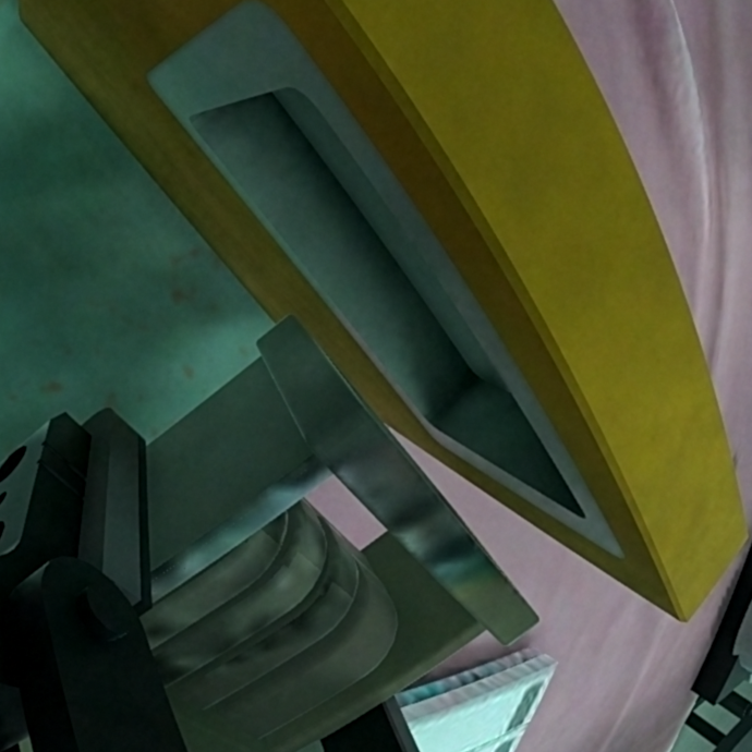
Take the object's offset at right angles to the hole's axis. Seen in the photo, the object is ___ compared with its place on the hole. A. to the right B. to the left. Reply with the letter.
A
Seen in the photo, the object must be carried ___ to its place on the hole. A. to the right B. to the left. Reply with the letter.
B
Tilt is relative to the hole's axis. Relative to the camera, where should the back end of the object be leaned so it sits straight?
Toward the camera
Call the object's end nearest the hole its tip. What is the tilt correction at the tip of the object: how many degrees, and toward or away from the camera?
8° away from the camera
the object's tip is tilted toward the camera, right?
yes
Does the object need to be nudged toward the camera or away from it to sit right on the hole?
Toward it
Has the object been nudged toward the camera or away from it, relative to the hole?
Away from it
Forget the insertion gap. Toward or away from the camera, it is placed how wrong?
Too far away from the camera
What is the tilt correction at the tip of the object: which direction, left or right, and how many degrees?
Left, 7°
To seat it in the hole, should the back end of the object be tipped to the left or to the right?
right
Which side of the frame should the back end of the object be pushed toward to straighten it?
Right
